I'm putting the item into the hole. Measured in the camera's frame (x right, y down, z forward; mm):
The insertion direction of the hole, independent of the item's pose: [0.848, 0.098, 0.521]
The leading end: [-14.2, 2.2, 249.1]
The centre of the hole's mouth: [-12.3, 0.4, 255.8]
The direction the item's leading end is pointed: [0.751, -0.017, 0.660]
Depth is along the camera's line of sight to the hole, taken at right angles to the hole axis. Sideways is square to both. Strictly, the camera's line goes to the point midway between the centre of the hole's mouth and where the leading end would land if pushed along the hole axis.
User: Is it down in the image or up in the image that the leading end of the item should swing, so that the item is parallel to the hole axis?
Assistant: Down

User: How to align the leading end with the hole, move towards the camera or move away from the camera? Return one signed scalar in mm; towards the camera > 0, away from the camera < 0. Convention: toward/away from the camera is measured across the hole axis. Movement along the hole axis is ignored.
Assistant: -5

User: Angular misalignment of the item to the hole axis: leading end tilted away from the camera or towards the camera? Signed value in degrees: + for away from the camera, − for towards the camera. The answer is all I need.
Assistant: 10

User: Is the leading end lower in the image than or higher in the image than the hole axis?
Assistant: Lower
